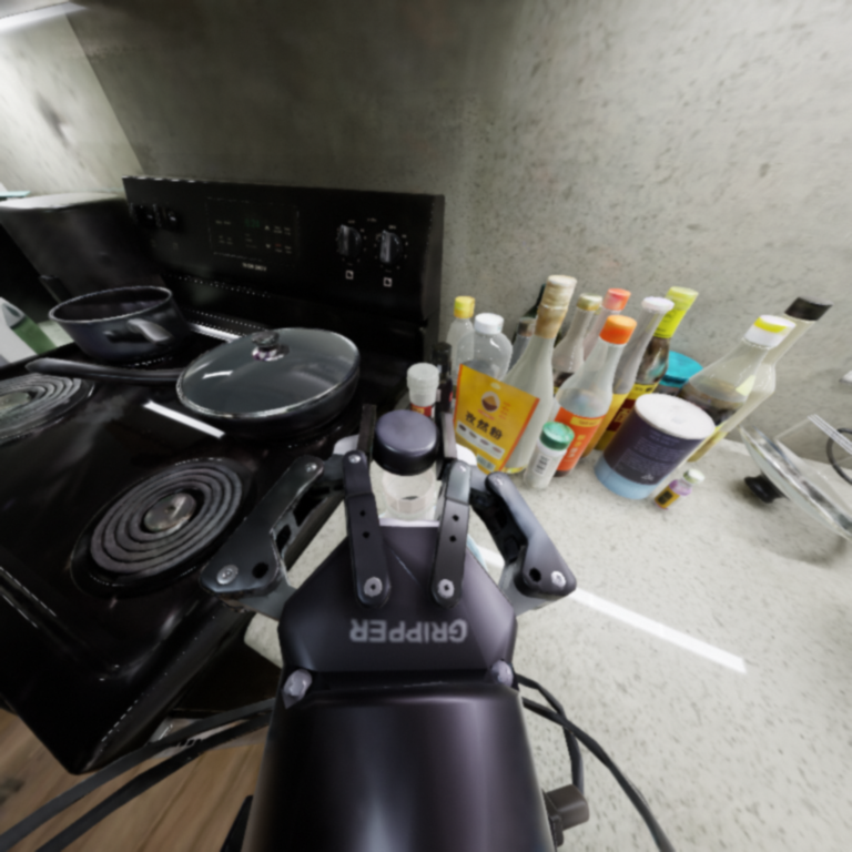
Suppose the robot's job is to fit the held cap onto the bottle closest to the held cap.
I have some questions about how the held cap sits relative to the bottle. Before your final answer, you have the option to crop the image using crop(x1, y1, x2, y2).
crop(330, 390, 460, 520)
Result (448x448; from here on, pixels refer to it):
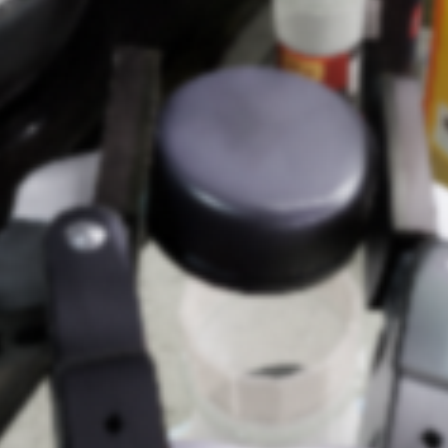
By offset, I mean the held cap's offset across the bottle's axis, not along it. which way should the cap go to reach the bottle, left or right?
right
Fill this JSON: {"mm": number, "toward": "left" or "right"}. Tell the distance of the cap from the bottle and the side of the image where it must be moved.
{"mm": 2.3, "toward": "right"}
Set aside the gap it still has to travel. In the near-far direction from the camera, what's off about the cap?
It's too far from the camera.
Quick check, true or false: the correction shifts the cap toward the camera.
True
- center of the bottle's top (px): [271, 304]
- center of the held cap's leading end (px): [255, 205]
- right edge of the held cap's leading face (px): [365, 212]
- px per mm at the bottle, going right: 5.1
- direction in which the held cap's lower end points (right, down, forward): [-0.18, 0.73, 0.65]
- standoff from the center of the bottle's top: 23.9 mm
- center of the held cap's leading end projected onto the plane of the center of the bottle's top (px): [259, 286]
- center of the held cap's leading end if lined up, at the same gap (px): [268, 223]
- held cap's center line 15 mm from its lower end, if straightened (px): [252, 146]
